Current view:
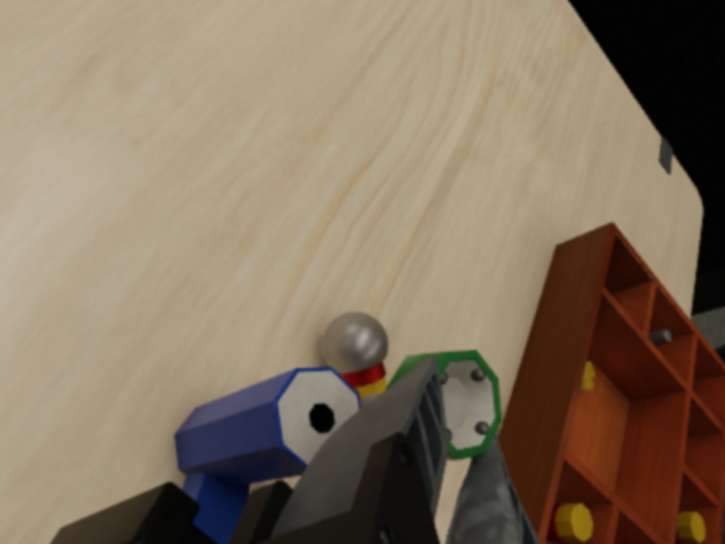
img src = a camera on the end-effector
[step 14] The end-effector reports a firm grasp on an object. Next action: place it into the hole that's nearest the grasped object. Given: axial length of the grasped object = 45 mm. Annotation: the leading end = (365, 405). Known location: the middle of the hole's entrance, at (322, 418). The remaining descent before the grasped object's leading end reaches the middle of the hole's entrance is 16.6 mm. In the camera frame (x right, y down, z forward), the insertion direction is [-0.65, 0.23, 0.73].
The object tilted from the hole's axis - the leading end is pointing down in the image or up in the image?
Up

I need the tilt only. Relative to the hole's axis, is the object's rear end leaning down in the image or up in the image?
Down

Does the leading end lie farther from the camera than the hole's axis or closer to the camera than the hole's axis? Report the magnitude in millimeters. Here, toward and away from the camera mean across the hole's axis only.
Farther, 6.8 mm

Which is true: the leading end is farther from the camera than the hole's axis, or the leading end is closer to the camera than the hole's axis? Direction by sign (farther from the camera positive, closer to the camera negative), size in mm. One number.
6.8

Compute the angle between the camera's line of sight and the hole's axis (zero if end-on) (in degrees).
35°

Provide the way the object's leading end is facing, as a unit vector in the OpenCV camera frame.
[-0.67, 0.07, 0.74]

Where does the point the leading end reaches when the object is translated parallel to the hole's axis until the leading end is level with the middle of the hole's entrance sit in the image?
(337, 412)
